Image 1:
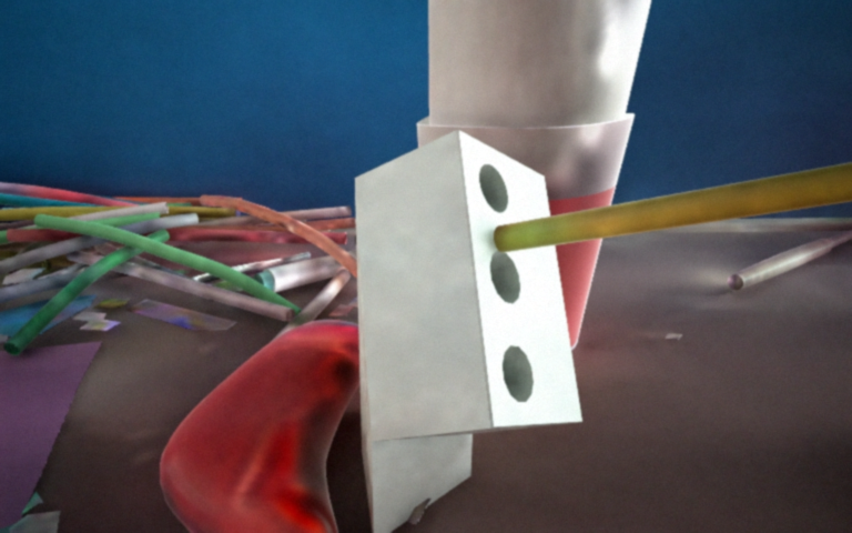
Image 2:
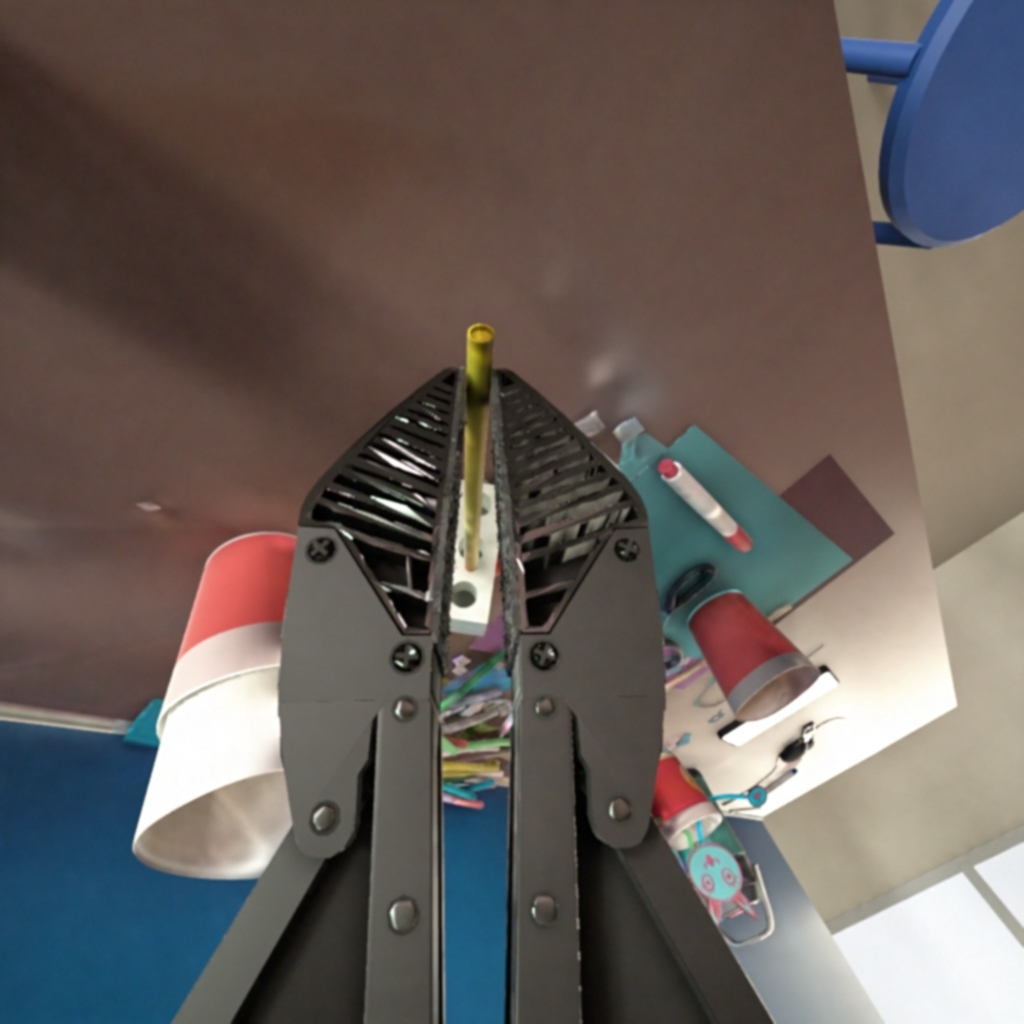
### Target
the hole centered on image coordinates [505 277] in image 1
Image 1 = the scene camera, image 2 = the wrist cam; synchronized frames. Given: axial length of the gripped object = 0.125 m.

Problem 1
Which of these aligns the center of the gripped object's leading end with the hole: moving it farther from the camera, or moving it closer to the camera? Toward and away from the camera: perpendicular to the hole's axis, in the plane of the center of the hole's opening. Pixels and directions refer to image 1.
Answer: Closer

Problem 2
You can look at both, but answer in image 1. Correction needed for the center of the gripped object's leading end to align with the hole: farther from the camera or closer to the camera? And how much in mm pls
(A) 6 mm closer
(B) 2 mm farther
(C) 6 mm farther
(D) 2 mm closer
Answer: D

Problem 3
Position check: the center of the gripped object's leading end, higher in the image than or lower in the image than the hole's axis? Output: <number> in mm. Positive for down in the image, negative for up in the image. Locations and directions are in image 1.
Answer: -8

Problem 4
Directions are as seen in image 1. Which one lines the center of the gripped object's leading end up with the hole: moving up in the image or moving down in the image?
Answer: Down
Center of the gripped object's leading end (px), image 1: (500, 239)
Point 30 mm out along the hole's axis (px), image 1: (642, 238)
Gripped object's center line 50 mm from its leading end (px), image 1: (758, 196)
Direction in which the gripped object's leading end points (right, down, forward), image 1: [-0.79, 0.12, 0.60]
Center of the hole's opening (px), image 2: (471, 547)
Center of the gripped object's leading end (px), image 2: (471, 565)
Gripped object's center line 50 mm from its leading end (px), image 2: (473, 506)
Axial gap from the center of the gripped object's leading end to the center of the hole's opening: 1 mm
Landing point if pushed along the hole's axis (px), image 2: (471, 566)
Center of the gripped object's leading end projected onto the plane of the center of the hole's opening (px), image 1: (498, 240)

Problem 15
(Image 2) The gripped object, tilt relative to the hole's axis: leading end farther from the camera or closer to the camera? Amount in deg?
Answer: Closer, 7°

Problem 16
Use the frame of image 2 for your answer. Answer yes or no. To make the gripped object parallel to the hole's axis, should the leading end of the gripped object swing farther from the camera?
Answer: Yes
